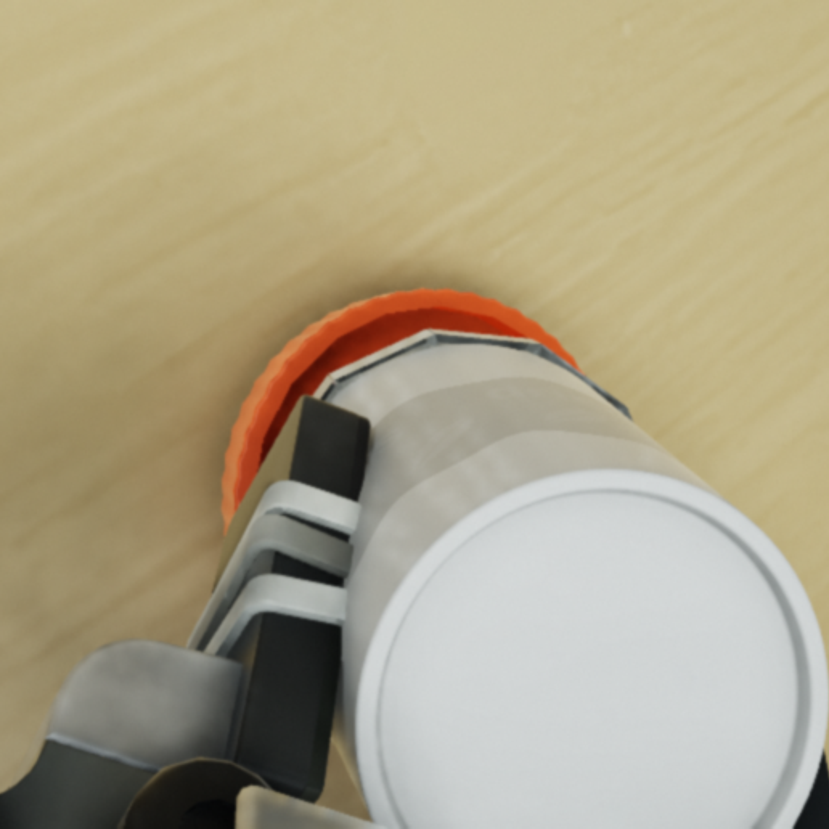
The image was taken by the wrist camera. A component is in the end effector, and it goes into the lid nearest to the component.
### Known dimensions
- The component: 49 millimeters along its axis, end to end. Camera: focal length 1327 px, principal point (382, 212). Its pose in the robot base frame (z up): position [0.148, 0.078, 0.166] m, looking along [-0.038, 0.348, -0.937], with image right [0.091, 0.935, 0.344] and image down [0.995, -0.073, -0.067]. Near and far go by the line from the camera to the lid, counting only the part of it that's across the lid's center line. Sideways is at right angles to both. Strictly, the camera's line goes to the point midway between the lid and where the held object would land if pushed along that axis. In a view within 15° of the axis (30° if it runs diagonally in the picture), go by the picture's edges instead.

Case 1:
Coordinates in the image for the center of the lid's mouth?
(435, 495)

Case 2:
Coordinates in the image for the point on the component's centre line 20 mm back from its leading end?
(501, 589)

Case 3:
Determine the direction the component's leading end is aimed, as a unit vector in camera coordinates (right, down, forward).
[-0.16, -0.03, 0.99]

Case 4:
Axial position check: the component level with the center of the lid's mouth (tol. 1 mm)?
No

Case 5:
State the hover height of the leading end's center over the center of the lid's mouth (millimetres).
18.5

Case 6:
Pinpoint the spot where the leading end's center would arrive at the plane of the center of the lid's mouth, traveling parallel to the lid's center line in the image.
(397, 508)

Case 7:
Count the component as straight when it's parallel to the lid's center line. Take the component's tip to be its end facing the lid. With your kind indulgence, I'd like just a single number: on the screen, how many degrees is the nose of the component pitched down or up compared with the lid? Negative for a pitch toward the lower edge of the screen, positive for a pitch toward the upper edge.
+9°

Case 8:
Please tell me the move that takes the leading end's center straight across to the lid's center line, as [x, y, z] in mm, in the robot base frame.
[-0.8, 5.3, 0.0]

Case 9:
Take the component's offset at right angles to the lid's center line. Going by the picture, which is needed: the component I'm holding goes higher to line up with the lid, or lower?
higher

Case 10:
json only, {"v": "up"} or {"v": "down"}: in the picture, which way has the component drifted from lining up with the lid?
{"v": "down"}

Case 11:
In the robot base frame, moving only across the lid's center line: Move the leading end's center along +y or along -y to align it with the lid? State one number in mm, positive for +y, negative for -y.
5.3

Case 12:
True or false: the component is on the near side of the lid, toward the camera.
True

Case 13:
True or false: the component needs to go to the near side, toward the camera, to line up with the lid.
False

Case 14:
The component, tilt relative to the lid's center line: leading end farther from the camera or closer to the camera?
Farther

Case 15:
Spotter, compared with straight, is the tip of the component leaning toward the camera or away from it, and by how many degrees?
Away from the camera, 8°

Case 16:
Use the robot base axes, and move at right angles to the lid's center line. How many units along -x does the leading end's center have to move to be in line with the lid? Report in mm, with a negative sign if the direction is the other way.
0.8

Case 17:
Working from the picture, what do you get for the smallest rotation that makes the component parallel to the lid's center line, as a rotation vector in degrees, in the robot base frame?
[-11, -5, 0]
